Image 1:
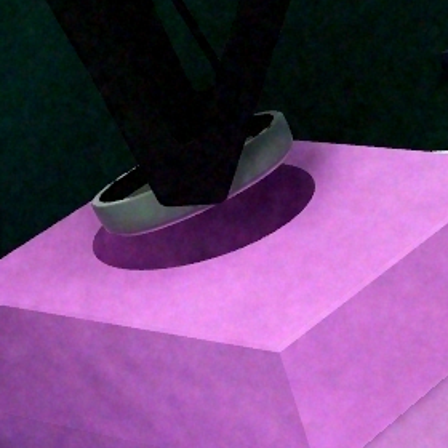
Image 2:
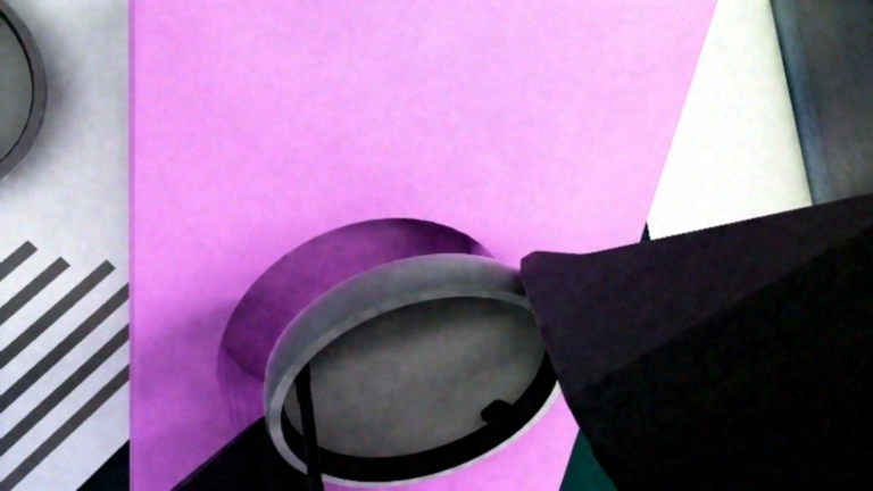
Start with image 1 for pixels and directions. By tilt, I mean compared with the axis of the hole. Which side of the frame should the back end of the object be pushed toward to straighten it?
Right

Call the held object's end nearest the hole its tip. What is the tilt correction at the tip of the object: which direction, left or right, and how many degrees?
Left, 8°

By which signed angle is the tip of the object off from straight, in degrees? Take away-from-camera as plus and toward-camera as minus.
-11°

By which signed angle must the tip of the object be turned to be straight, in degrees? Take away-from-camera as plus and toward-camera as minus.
+11°

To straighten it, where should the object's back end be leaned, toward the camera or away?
It should be leaned toward the camera.

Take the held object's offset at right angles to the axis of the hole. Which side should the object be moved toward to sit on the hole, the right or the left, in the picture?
left

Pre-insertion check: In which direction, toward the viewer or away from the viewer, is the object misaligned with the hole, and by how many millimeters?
Toward the viewer, 6 mm

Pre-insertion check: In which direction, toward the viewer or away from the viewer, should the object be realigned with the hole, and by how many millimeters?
Away from the viewer, 6 mm

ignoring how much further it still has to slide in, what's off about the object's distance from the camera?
it's too close
